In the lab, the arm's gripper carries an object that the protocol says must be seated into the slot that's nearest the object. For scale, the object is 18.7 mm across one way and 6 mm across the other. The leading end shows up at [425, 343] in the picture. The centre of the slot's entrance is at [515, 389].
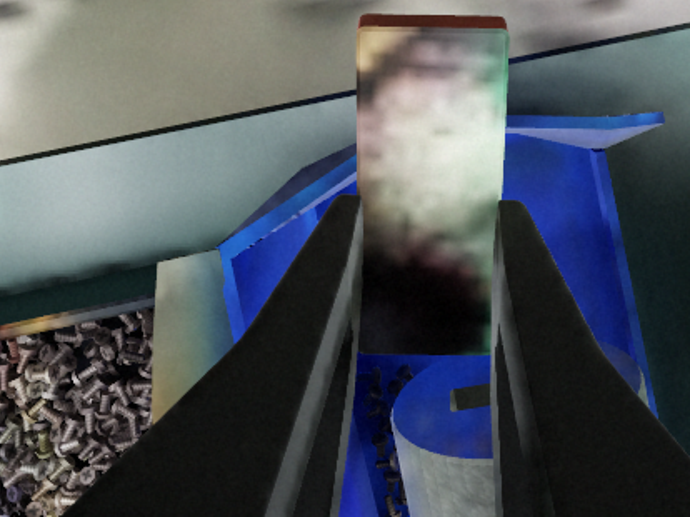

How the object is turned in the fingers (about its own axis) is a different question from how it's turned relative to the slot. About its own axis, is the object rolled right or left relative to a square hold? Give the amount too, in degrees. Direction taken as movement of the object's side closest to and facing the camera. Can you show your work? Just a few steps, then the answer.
Across its leading end, its midline runs from [358, 342] to [492, 344]
Square in the fingers, that would run from [358, 341] to [492, 346]
So it's rolled about 2° right
Answer: right, 2°

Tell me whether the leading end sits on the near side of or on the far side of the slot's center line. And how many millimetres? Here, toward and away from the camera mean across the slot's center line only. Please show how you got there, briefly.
Leading end at [425, 343], slot at [515, 389]
Gap along the axis ≈ 13.1 mm
Pushed straight in, it lands at [442, 432]
Its miss has a component of 27.5 px to the near side
Scale that way ≈ 3.33 px/mm
Offset = 27.5 / 3.33 = 8.3 mm
Answer: near side, 8.3 mm

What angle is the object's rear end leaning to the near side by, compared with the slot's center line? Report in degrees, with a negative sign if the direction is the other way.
13

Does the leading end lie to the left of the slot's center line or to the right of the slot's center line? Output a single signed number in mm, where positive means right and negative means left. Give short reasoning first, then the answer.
Leading end at [425, 343], slot at [515, 389]
Gap along the axis ≈ 13.1 mm
Pushed straight in, it lands at [442, 432]
Its miss has a component of 78.9 px left
Scale that way ≈ 6.92 px/mm
Offset = 78.9 / 6.92 = 11.4 mm
Answer: -11.4

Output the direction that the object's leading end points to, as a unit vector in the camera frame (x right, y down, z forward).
[-0.02, 0.95, 0.33]

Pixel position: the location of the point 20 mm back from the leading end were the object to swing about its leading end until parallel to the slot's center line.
[398, 205]
